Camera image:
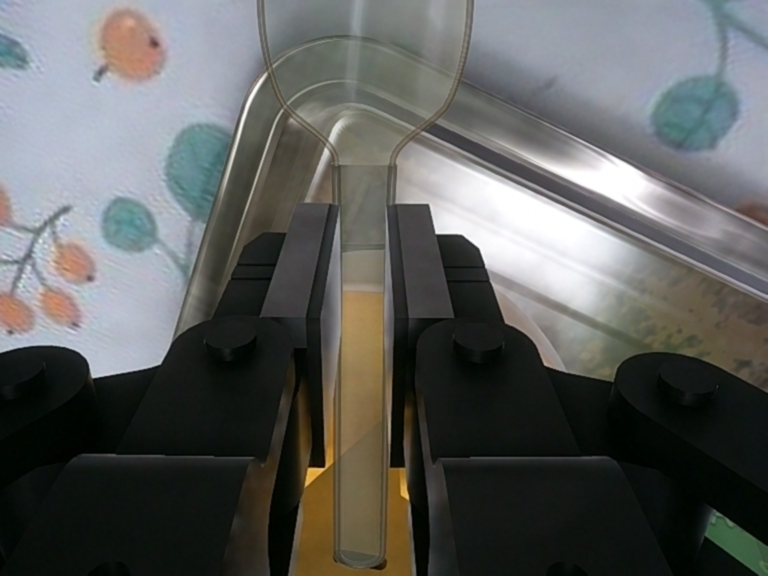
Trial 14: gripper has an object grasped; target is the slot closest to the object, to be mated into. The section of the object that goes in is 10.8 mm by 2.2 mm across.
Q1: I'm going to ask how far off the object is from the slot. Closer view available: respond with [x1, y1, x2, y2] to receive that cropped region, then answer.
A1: [270, 396, 450, 576]
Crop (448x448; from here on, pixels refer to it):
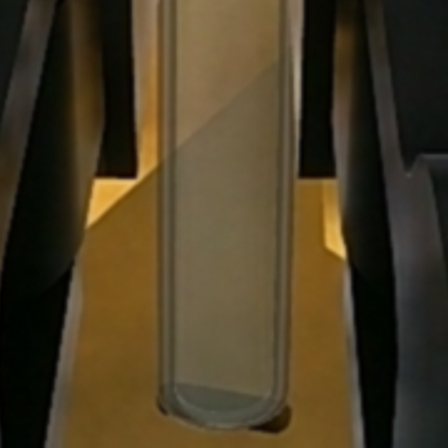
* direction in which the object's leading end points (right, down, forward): [-0.02, 0.89, 0.45]
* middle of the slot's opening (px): [223, 406]
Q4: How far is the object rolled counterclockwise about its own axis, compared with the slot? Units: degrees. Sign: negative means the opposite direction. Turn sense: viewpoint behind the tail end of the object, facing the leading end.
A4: 12.4
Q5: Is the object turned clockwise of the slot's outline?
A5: No.
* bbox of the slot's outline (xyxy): [156, 381, 291, 434]
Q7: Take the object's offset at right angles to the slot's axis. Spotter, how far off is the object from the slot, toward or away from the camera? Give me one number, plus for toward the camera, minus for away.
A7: +7 mm
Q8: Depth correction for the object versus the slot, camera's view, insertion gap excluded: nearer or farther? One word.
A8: farther
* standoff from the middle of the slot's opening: 6 mm
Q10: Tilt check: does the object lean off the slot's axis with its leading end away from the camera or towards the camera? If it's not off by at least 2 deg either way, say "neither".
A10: towards
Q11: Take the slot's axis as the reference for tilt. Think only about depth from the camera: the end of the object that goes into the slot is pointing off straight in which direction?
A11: Toward the camera
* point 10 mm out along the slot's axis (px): [225, 331]
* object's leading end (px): [223, 427]
